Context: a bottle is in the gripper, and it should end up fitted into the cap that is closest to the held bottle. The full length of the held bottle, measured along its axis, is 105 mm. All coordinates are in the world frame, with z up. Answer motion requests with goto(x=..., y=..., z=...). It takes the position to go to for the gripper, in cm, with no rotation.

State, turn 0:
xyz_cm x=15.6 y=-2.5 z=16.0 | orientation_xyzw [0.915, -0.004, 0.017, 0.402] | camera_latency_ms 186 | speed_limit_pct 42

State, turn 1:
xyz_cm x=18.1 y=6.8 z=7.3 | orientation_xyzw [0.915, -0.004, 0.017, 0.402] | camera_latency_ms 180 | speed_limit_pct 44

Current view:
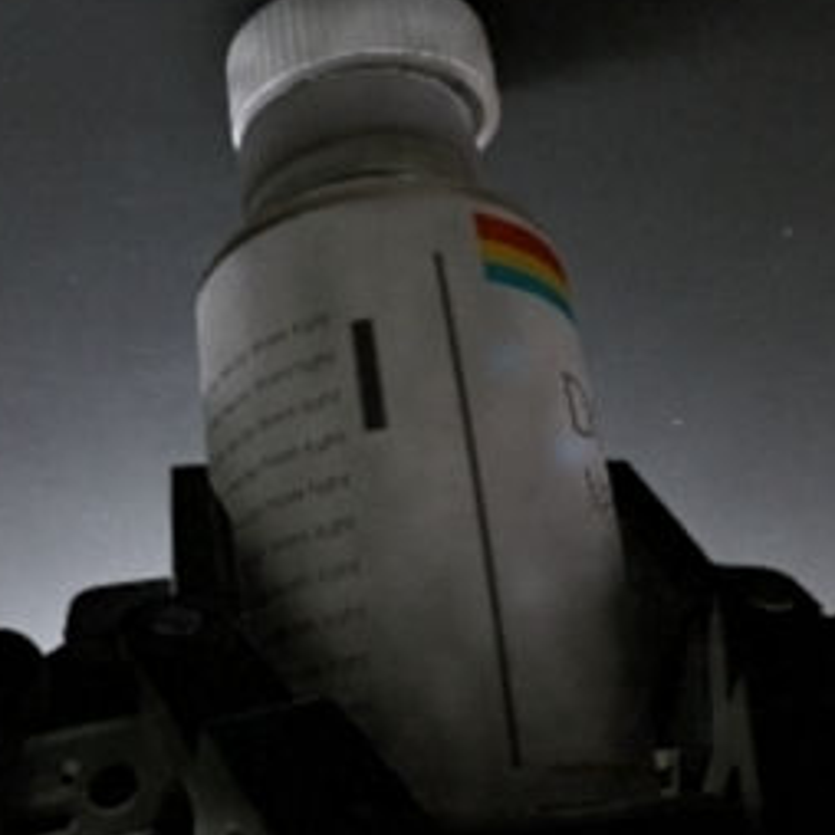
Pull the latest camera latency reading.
180 ms
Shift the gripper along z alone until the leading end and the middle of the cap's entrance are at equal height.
goto(x=18.1, y=6.8, z=7.0)
